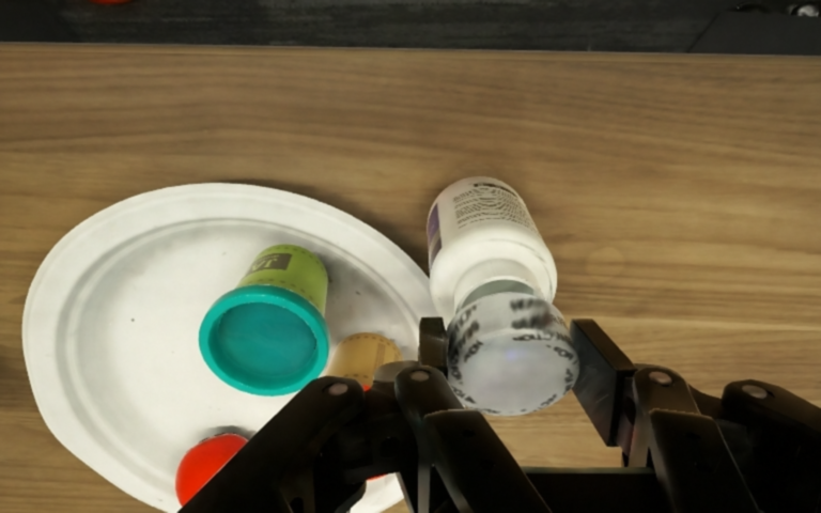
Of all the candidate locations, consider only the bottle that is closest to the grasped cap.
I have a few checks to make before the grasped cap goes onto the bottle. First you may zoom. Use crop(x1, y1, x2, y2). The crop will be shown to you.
crop(420, 270, 600, 450)
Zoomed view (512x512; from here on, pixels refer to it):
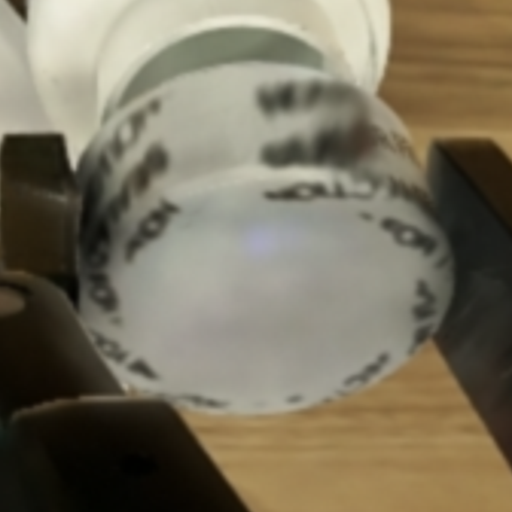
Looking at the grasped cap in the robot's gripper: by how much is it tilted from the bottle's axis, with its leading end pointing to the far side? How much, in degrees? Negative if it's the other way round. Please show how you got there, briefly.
Leading end at (239, 180)
10 mm back along its center line: (253, 249)
If it were straight, that would be at (253, 235)
The difference has a component of 15.2 px to the far side
At about 7.6 px/mm, that's 15.2 / 7.6 = 2.0 mm
Its tail end leans asin(2.0 / 10) = 12° that way, so its leading end points to the near side
Final answer: -12
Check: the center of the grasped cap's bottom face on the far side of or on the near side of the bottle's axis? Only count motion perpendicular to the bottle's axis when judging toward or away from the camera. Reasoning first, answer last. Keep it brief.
Leading end at (239, 180), bottle at (233, 134)
Gap along the axis ≈ 6.1 mm
Pushed straight on, it lands at (232, 150)
Its miss has a component of 15.5 px to the far side
Scale that way ≈ 7.26 px/mm
Offset = 15.5 / 7.26 = 2.1 mm
Final answer: far side
